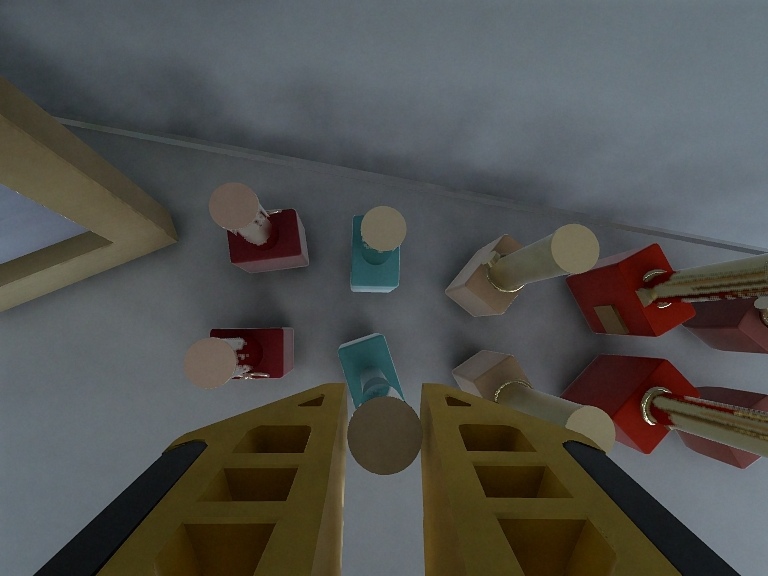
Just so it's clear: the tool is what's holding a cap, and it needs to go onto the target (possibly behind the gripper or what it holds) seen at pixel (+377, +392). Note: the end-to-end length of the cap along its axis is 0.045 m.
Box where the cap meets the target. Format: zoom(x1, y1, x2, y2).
zoom(320, 340, 420, 440)
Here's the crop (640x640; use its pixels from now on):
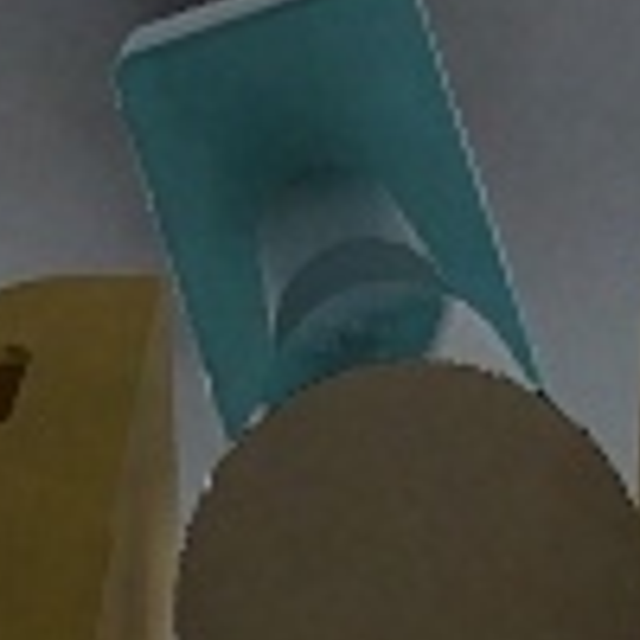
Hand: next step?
Swing the cap's tail end 3° to the right and 4° toward the bottom of the picture, pivoting on its leading end. Move the cap 1.0 mm to the left and 3.3 mm toward the top of the picture. Then push it straight on.
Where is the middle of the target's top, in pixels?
(367, 333)
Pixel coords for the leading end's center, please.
(393, 414)
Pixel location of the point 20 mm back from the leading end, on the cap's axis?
(400, 479)
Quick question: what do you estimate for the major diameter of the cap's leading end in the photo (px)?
270 px
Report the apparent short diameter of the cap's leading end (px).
259 px
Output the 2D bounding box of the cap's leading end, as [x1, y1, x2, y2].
[263, 281, 522, 549]
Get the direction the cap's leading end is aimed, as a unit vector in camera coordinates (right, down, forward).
[-0.02, 0.16, 0.99]
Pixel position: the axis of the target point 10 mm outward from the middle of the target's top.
(382, 369)
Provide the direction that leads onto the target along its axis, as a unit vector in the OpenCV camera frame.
[-0.08, 0.10, 0.99]
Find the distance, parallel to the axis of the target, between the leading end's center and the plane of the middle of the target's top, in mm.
Unclear when looking along the axis: probably 0 to 7 mm. A look from the side would help.
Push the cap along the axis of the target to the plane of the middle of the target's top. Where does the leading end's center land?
(388, 401)
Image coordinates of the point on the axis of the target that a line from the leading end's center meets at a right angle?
(372, 344)
